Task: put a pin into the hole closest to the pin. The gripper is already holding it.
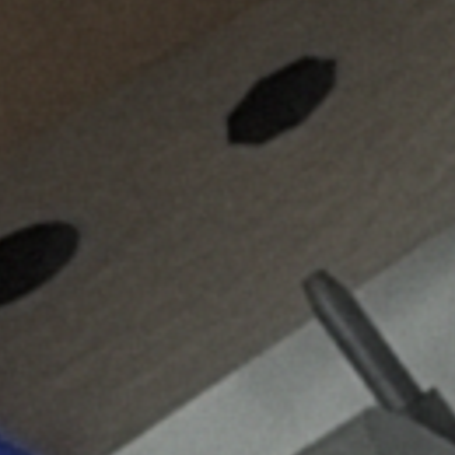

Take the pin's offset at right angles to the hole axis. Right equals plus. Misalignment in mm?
-7.8 mm

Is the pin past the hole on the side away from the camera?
No

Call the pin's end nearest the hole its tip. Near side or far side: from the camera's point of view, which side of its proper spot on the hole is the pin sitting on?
Near side

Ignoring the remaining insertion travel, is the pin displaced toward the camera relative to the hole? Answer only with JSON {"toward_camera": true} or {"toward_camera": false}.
{"toward_camera": true}

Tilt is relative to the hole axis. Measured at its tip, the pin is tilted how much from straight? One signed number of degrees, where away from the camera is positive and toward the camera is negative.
-10°
